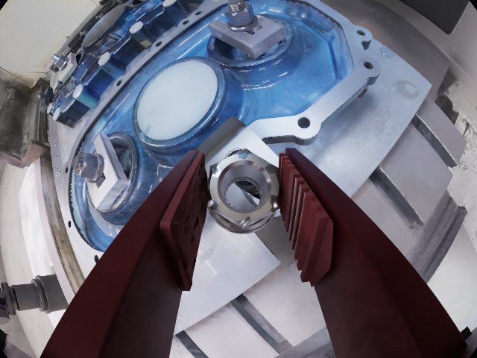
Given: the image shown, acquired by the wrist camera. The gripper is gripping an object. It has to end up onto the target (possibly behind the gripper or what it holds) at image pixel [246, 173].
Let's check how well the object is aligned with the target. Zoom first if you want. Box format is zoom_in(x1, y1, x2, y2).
zoom_in(190, 160, 310, 280)
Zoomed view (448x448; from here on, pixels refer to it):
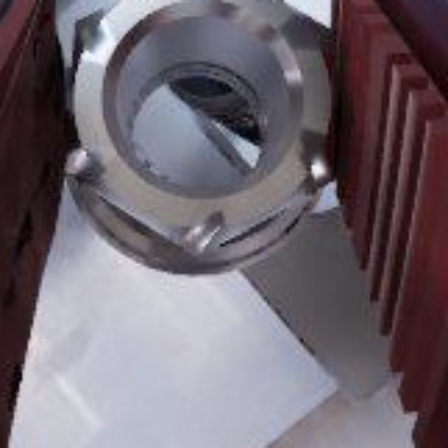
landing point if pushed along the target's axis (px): [207, 143]
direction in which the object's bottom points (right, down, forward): [0.00, 0.23, 0.97]
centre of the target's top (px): [209, 49]
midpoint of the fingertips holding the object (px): [197, 62]
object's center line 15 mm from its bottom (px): [199, 116]
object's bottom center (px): [196, 138]
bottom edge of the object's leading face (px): [196, 275]
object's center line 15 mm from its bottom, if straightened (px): [161, 122]

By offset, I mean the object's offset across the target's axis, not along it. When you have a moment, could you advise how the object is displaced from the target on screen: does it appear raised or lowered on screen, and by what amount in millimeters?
Lowered, 12.0 mm

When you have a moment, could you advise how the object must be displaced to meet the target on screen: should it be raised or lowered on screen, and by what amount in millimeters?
Raised, 12.0 mm

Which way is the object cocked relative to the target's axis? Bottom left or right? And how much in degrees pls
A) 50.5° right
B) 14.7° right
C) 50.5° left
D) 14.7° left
D

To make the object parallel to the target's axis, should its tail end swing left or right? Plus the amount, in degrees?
14.7° left
